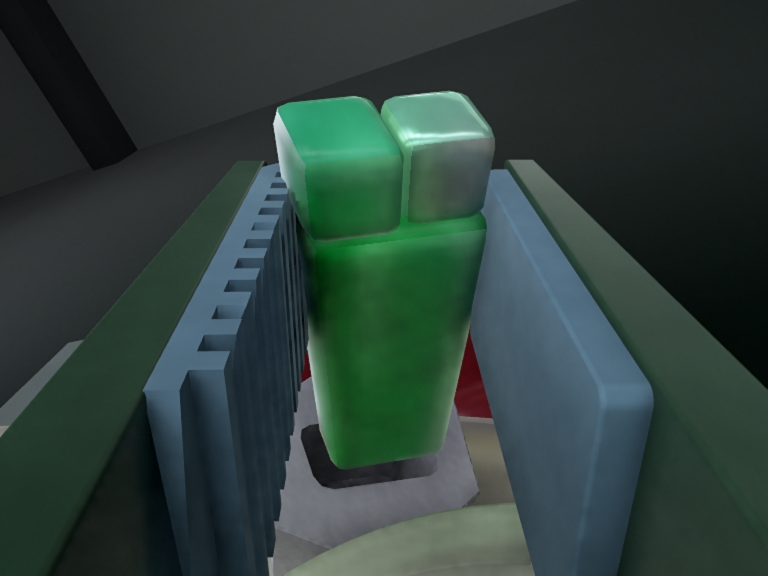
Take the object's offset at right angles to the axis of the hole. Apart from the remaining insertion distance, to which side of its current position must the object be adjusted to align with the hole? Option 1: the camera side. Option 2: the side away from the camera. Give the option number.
1
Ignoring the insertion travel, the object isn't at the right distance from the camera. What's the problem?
It's too far from the camera.
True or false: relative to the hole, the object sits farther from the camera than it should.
True
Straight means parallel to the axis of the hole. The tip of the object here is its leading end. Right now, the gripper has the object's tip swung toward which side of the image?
Right
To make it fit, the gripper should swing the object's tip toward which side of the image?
Left
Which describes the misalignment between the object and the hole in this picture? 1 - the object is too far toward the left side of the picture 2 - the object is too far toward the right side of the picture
2
